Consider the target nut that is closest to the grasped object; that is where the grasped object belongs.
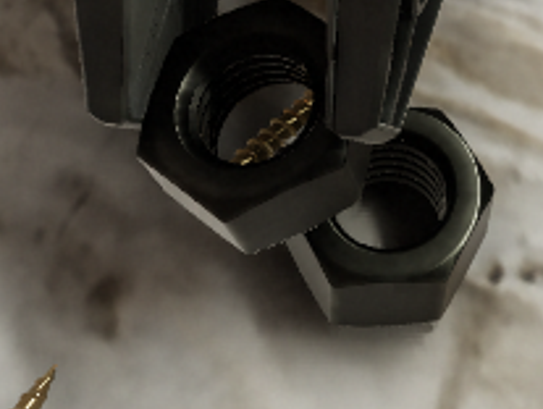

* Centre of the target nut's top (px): [390, 187]
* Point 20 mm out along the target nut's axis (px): [397, 92]
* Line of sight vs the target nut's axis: 27 degrees
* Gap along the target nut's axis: 0.66 cm
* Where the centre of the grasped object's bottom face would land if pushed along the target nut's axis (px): [278, 172]

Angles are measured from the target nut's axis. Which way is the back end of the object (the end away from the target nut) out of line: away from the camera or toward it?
Toward it

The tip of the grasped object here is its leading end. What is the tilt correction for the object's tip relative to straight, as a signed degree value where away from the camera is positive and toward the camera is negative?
-6°

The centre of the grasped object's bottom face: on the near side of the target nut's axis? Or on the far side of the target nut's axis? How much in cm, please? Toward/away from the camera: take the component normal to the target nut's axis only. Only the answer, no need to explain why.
0.25 cm to the far side

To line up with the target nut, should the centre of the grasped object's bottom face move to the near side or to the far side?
Near side

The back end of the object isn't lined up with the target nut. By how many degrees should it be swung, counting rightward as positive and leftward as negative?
+10°
